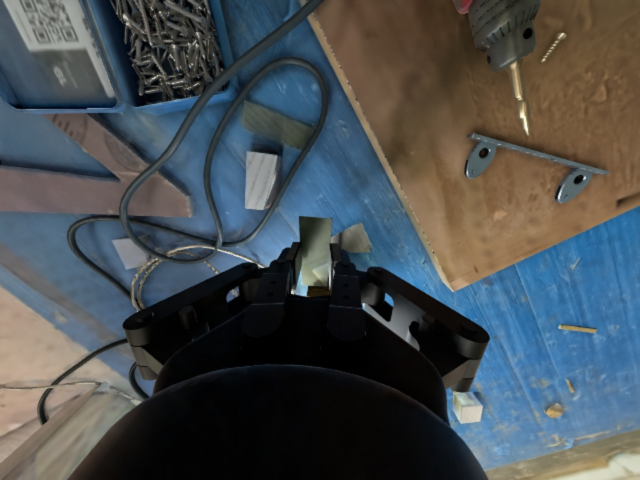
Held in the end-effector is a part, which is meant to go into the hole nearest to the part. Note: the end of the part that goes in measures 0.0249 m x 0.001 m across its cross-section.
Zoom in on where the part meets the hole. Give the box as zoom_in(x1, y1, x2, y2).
zoom_in(240, 190, 380, 330)
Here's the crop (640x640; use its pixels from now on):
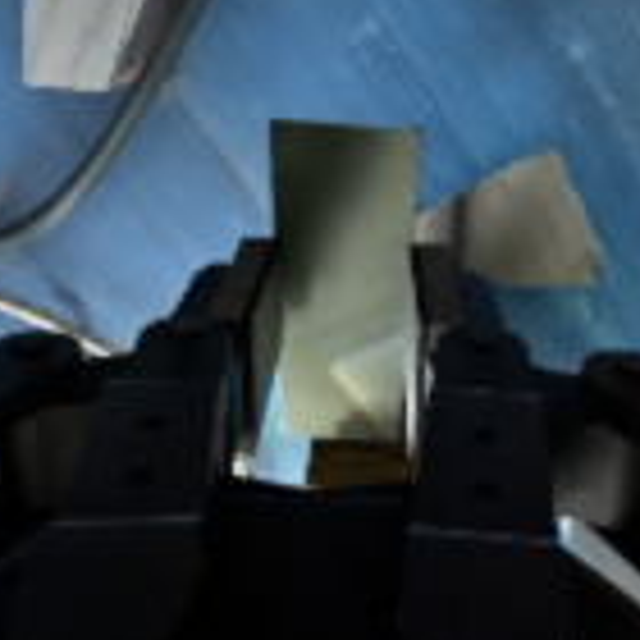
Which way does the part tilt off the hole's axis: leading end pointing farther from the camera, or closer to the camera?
farther
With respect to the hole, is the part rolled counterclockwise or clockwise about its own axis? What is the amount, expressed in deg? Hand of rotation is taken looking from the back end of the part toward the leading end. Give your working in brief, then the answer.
Across its leading end, its midline runs from [282, 435] to [397, 443]
Matched to the hole, that would run from [282, 435] to [397, 442]
So it's rolled about 1° clockwise
So: 1 degree clockwise
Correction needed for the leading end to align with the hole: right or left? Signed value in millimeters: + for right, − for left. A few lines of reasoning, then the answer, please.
Leading end at [339, 439], hole at [395, 457]
Gap along the axis ≈ 2.3 mm
Pushed straight in, it lands at [339, 448]
Its miss has a component of 56.2 px left
Scale that way ≈ 4.92 px/mm
Offset = 56.2 / 4.92 = 11.4 mm
So: 11.4
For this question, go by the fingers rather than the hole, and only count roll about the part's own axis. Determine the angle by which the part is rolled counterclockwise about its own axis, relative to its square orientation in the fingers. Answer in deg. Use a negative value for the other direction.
-2
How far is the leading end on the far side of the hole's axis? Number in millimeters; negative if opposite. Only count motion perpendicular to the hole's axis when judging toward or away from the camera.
2.5
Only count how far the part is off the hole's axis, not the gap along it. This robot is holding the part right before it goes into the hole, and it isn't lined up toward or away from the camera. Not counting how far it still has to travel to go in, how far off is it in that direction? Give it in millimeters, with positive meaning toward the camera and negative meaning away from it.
-2.5 mm
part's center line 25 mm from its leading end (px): [341, 342]
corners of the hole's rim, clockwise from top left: [332, 452], [458, 457], [459, 462], [331, 457]
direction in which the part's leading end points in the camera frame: [-0.03, 0.85, 0.52]
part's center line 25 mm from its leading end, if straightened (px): [341, 328]
